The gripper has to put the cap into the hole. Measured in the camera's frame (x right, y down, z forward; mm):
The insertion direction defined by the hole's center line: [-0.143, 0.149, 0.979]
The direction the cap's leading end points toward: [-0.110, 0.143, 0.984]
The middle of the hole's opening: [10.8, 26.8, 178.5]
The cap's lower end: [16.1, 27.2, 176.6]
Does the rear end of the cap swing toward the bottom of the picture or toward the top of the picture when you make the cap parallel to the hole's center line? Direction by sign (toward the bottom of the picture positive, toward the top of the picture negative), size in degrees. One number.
0

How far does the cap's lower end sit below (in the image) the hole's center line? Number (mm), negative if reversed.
0.7

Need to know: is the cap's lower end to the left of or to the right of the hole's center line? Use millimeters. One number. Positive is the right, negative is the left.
5.0

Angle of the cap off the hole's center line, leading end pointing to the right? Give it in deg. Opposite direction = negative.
2
